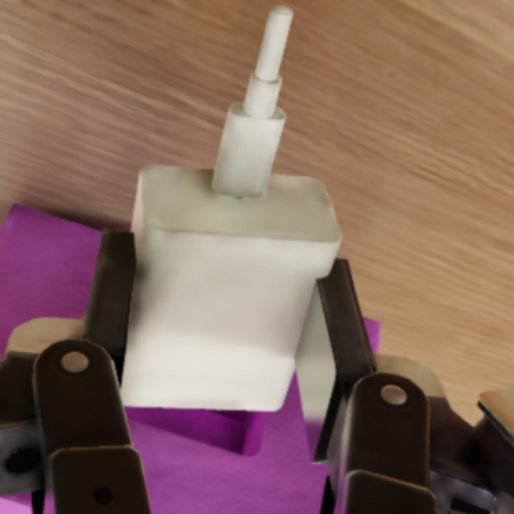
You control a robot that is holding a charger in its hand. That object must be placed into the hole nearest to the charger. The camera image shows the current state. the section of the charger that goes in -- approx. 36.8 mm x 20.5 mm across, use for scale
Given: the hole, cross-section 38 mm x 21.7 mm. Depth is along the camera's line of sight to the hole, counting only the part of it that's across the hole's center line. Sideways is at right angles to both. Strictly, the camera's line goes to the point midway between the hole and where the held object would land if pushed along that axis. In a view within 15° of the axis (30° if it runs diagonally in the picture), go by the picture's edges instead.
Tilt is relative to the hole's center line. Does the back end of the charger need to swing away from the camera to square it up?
No
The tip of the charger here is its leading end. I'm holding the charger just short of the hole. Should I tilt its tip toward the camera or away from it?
Away from the camera.
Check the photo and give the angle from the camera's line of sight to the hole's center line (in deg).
33.3
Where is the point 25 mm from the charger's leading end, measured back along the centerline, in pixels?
(209, 322)
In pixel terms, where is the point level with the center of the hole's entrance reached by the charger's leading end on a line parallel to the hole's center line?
(185, 408)
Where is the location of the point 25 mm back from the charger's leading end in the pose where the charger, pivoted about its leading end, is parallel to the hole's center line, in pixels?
(217, 339)
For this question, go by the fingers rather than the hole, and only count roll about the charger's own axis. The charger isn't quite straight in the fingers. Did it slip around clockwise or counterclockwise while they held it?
It slipped around counterclockwise, 6.9 degrees.
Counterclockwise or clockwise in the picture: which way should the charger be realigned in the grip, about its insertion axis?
clockwise
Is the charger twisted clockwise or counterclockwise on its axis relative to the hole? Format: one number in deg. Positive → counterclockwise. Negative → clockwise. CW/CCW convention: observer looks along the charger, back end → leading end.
15.8
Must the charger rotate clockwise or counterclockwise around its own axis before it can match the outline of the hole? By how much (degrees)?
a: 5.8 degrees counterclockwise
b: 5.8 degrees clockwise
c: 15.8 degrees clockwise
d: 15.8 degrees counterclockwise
c
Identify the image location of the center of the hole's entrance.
(188, 395)
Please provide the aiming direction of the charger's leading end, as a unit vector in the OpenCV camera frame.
[-0.16, 0.76, 0.63]
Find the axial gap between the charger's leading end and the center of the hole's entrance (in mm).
3.4
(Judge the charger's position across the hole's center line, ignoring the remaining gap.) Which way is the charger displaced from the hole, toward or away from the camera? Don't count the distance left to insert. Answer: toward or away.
toward
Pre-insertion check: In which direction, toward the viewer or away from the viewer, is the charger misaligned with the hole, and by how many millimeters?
Toward the viewer, 3.5 mm
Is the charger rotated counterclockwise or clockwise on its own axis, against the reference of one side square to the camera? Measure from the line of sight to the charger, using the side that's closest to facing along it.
Counterclockwise
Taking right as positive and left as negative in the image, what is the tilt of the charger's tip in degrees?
7.2°
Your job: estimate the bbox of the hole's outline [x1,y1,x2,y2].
[96, 333, 272, 460]
